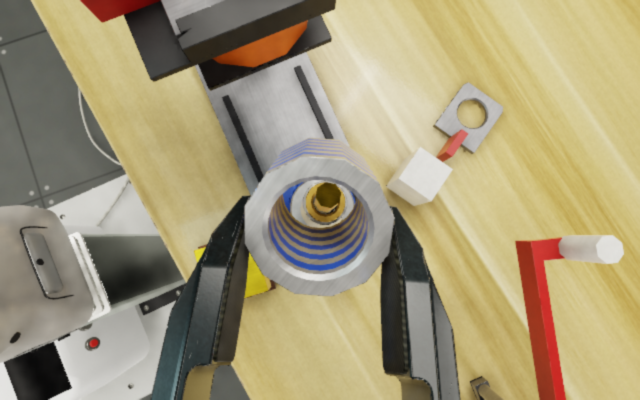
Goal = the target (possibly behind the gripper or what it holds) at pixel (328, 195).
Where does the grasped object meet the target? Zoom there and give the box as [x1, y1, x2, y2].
[210, 120, 380, 290]
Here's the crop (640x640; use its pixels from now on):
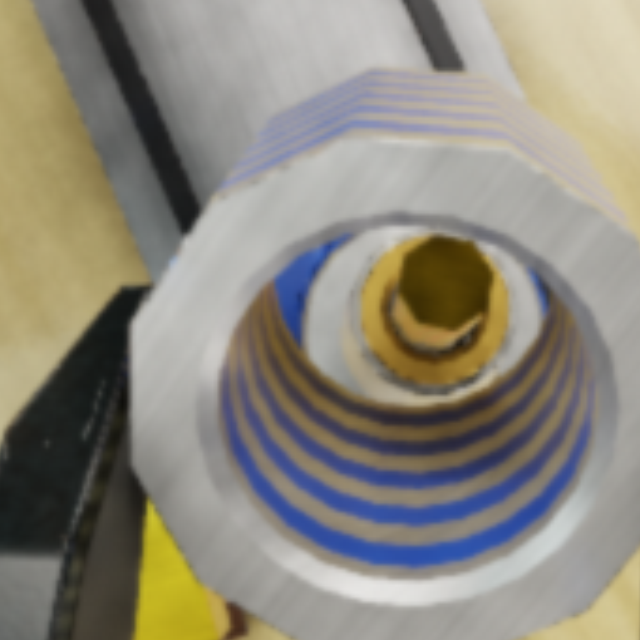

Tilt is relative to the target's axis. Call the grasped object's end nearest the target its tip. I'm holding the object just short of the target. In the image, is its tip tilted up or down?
Up

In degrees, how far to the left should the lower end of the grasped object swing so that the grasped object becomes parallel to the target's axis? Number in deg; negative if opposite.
2.3

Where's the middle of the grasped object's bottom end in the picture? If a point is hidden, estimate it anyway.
(414, 271)

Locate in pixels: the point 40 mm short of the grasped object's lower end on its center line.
(408, 400)

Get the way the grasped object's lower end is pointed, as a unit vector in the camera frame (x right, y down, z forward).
[0.01, -0.30, 0.96]

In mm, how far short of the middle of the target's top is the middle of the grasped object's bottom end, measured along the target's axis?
Hard to tell from nearly end-on: probably 3 to 20 mm. A look from the side would settle it.

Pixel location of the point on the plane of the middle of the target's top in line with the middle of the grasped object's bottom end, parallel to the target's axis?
(411, 281)

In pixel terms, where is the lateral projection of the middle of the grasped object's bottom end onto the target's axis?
(450, 273)
